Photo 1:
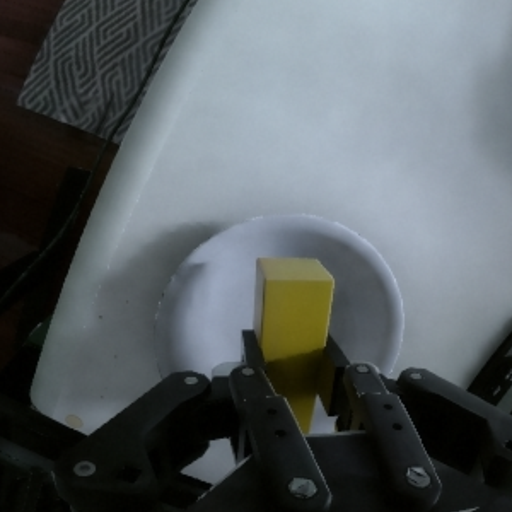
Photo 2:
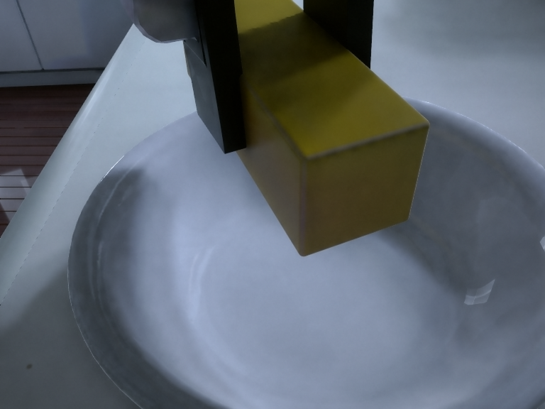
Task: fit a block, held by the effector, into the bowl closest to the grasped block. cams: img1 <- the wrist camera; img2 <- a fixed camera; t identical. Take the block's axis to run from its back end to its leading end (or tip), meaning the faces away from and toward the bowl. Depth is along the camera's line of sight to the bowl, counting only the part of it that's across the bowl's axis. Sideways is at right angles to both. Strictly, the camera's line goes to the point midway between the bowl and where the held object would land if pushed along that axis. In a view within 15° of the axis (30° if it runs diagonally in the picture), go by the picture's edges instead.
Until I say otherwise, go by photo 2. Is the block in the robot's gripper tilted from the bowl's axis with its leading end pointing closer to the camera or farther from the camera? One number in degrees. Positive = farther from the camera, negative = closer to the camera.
2.1

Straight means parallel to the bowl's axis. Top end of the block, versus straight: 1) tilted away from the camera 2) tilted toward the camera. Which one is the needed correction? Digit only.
1

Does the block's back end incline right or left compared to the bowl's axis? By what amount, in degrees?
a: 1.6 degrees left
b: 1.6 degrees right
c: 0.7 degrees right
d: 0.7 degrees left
b

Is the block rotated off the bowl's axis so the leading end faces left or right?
left

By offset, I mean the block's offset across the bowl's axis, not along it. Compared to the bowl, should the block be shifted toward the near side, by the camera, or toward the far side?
Toward the near side, 7.4 mm.
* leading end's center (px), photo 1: [280, 342]
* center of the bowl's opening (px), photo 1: [285, 345]
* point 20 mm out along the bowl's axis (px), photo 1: [292, 364]
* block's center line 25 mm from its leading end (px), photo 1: [290, 371]
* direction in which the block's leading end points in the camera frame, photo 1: [0.01, -0.40, 0.92]
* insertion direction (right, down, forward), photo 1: [0.02, -0.36, 0.93]
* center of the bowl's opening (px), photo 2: [322, 208]
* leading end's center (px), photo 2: [279, 136]
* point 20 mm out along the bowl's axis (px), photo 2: [323, 150]
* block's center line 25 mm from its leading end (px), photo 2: [279, 48]
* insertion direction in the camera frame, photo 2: [0.04, 0.74, 0.67]
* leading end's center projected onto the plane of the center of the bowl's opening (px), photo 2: [282, 191]
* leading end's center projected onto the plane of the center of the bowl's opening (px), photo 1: [273, 325]
